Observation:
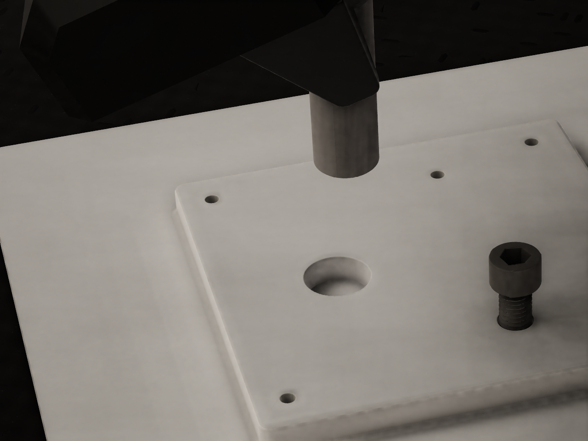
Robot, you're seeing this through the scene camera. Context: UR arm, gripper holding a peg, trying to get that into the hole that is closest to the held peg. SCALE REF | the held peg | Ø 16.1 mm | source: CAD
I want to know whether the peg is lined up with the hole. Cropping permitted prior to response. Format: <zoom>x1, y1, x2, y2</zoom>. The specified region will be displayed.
<zoom>220, 60, 520, 360</zoom>
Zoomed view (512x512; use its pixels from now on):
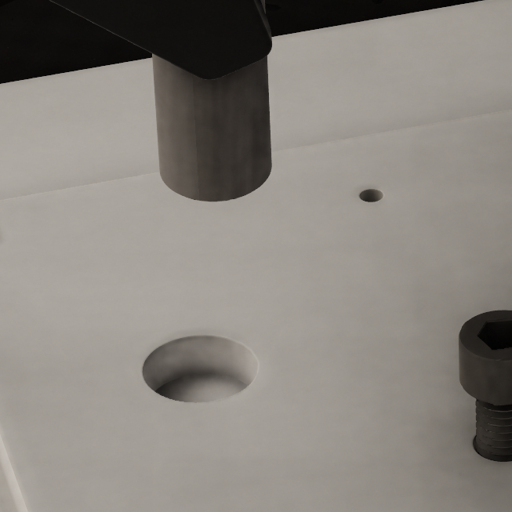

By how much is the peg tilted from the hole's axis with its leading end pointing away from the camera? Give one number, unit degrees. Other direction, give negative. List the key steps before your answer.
If it were straight, the peg would be seen about 57° from end-on
It's seen about 53° from end-on
Its top leans 57 - 53 = 4° closer to the camera, so its leading end points farther from the camera
Answer: 4

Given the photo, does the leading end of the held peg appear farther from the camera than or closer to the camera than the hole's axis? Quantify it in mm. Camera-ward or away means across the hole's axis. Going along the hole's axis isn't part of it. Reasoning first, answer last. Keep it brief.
Leading end at (215, 169), hole at (200, 367)
Gap along the axis ≈ 39.2 mm
Pushed straight in, it lands at (228, 391)
Its miss has a component of 25.1 px closer to the camera
Scale that way ≈ 3.89 px/mm
Offset = 25.1 / 3.89 = 6.5 mm
Answer: Closer, 6.5 mm

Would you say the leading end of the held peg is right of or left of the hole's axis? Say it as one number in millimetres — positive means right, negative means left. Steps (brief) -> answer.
Leading end at (215, 169), hole at (200, 367)
Gap along the axis ≈ 39.2 mm
Pushed straight in, it lands at (228, 391)
Its miss has a component of 26.4 px right
Scale that way ≈ 6.69 px/mm
Offset = 26.4 / 6.69 = 3.9 mm
Answer: 3.9
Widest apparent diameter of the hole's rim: 115 px
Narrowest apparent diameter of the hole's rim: 66 px
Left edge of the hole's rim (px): (142, 371)
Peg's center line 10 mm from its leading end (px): (212, 113)
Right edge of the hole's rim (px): (257, 364)
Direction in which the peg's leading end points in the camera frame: [0.06, 0.78, 0.62]
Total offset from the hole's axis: 7.6 mm
